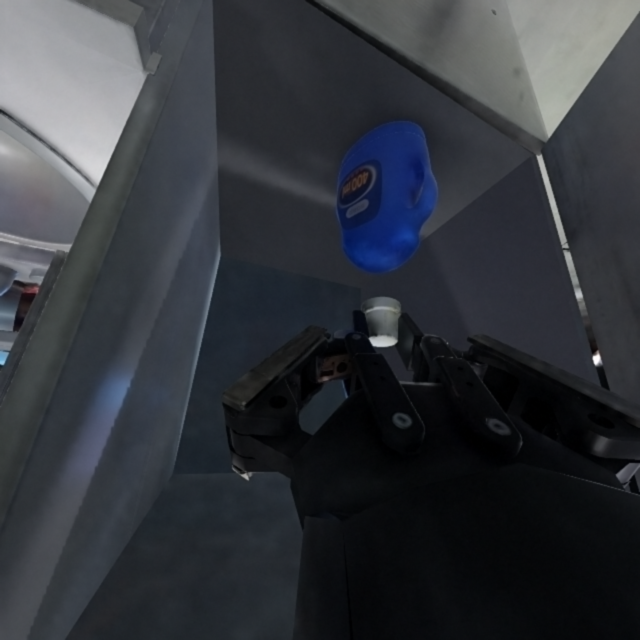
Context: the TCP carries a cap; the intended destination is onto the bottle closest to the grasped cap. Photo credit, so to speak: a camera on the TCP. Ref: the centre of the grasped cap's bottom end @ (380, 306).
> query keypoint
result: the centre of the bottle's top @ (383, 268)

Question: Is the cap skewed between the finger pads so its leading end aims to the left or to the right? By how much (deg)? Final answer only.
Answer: 1° right

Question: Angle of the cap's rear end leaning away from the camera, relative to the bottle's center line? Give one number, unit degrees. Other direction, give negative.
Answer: -7

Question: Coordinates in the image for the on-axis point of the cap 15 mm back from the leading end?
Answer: (381, 327)

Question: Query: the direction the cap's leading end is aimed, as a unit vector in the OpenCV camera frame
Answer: [0.08, -0.90, 0.43]

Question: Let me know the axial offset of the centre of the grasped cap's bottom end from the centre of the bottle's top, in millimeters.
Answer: 28.3

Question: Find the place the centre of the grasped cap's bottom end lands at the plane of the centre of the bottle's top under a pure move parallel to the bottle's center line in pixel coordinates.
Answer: (379, 268)

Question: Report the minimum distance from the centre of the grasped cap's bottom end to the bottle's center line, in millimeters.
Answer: 2.3
